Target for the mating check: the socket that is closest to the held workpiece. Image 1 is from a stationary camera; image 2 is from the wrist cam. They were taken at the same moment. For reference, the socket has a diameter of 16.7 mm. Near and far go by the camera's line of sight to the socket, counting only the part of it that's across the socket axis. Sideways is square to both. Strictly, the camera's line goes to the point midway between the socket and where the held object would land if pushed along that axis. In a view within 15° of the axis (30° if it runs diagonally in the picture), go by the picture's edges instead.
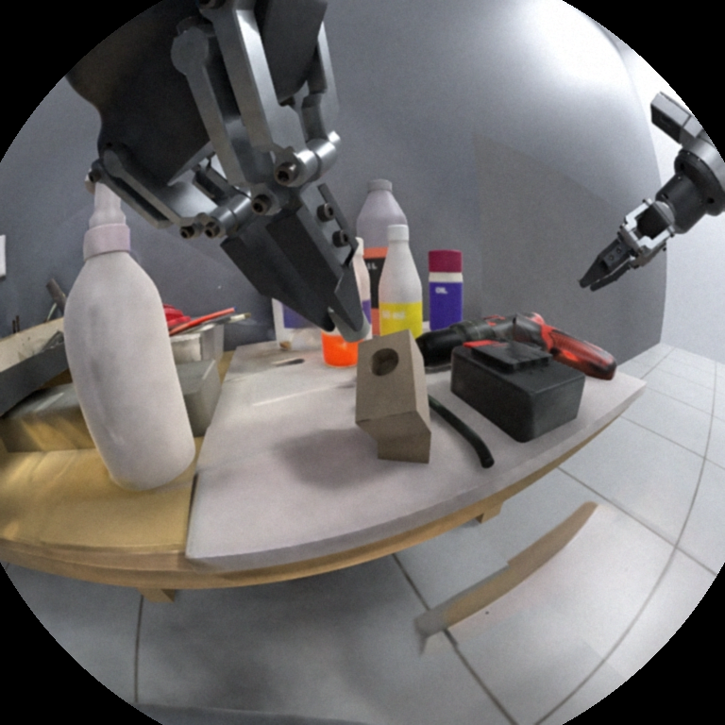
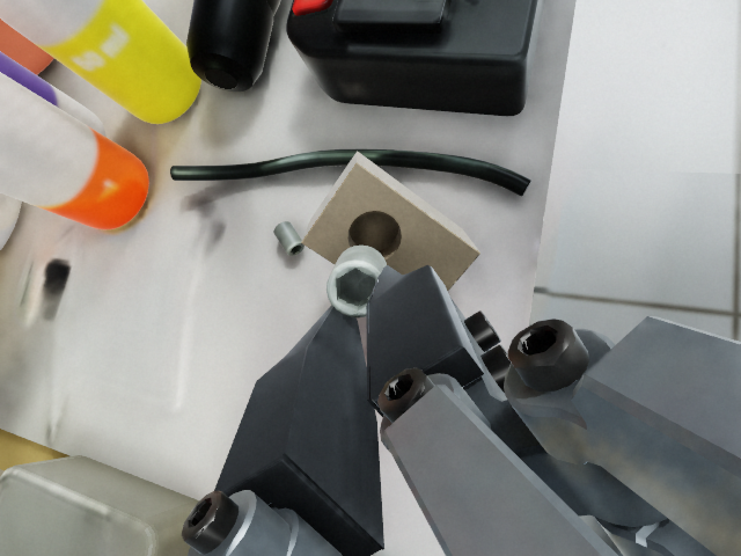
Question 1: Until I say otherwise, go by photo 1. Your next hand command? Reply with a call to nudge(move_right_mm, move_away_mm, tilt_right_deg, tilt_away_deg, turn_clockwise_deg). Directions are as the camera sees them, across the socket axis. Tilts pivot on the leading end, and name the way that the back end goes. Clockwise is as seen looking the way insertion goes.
nudge(2.6, -3.8, -5, -5, 0)
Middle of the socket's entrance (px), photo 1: (383, 361)
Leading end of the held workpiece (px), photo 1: (357, 332)
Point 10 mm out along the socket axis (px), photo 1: (375, 350)
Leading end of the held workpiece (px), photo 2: (361, 269)
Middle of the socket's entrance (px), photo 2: (374, 237)
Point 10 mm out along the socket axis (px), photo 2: (375, 247)
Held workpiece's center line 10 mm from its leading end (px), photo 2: (358, 280)
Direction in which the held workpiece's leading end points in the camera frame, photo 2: [0.05, -0.29, 0.96]
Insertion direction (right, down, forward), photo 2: [-0.02, -0.39, 0.92]
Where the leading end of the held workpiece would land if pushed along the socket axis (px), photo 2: (361, 243)
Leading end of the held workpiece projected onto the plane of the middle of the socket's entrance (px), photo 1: (376, 359)

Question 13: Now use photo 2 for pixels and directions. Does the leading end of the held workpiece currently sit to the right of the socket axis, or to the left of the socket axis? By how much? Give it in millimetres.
4 mm left

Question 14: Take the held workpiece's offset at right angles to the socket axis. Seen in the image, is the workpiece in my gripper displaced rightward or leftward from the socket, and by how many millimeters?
Leftward, 4 mm

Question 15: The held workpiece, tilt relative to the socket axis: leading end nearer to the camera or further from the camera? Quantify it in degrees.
6° further

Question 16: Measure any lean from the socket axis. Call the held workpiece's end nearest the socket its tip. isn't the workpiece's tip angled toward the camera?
no
